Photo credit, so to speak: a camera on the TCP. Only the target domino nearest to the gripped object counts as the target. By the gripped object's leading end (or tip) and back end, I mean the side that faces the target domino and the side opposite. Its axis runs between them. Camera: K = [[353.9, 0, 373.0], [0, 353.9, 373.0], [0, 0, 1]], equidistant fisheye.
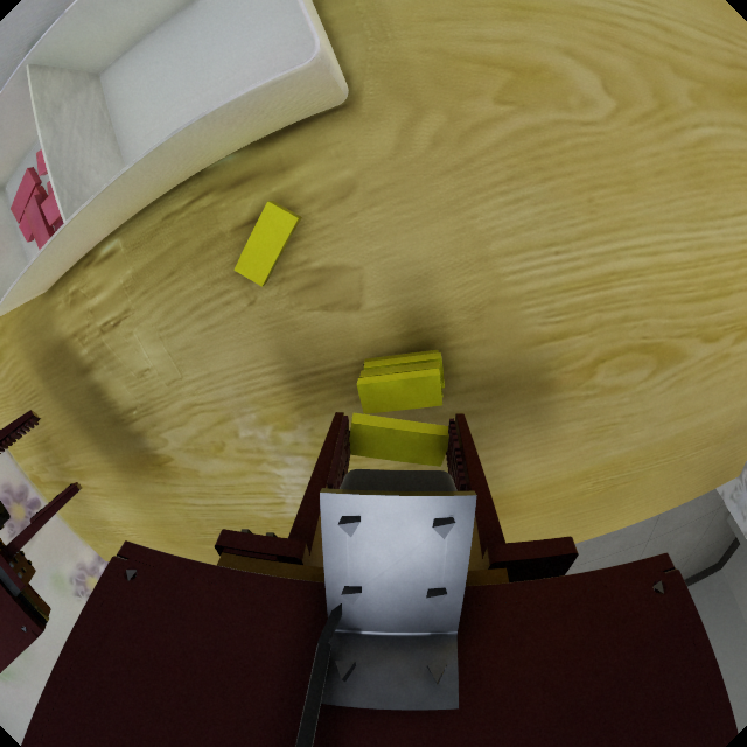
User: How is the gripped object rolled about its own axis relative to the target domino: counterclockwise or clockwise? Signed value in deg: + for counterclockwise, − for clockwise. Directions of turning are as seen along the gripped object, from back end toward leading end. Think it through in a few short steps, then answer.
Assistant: Across its leading end, its midline runs from [351, 428] to [445, 441]
Matched to the target domino, that would run from [352, 439] to [446, 430]
So it's rolled about 18° clockwise
Answer: -18

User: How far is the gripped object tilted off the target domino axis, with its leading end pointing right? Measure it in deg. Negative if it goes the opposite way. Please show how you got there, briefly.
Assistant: Leading end at [398, 435]
10 mm back along its center line: [398, 450]
If it were straight, that would be at [398, 449]
The difference has a component of 0.2 px right
At about 2.23 px/mm, that's 0.2 / 2.23 = 0.1 mm
Its back end leans asin(0.1 / 10) = 1° that way, so its leading end points left
Answer: -1

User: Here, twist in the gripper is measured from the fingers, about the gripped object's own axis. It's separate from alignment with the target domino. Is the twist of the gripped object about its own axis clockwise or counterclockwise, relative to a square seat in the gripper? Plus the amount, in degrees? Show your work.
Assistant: Across its leading end, its midline runs from [351, 428] to [445, 441]
Square in the fingers, that would run from [351, 434] to [446, 435]
So it's rolled about 9° clockwise
Answer: Clockwise, 9 degrees

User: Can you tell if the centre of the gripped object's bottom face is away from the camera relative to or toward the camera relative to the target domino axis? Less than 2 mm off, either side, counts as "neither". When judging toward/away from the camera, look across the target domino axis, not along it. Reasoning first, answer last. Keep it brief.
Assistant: Leading end at [398, 435], target domino at [400, 395]
Gap along the axis ≈ 33.7 mm
Pushed straight on, it lands at [400, 396]
Its miss has a component of 0.7 px away from the camera
Scale that way ≈ 1.52 px/mm
Offset = 0.7 / 1.52 = 0.5 mm
Answer: neither

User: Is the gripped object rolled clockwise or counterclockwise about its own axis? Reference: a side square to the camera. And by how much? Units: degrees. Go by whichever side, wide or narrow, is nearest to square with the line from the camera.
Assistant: Clockwise, 9 degrees

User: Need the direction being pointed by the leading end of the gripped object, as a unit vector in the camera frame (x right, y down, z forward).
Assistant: [0.07, -0.53, 0.85]

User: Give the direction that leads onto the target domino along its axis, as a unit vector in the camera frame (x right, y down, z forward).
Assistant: [0.08, -0.50, 0.87]
